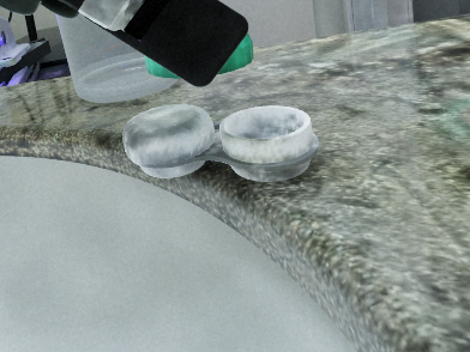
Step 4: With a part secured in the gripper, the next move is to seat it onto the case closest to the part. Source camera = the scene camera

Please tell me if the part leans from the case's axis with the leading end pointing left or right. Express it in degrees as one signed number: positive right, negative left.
-3.4
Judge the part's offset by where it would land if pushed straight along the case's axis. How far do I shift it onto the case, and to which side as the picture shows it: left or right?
16 mm to the right
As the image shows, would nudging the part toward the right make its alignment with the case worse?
No
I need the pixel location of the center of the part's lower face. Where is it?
(198, 63)
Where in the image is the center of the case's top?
(263, 121)
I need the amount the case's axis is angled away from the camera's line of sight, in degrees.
66.9°
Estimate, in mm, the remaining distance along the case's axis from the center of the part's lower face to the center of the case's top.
23 mm
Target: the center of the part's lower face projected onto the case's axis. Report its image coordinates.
(252, 52)
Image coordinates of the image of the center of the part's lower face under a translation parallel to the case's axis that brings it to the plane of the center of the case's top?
(211, 132)
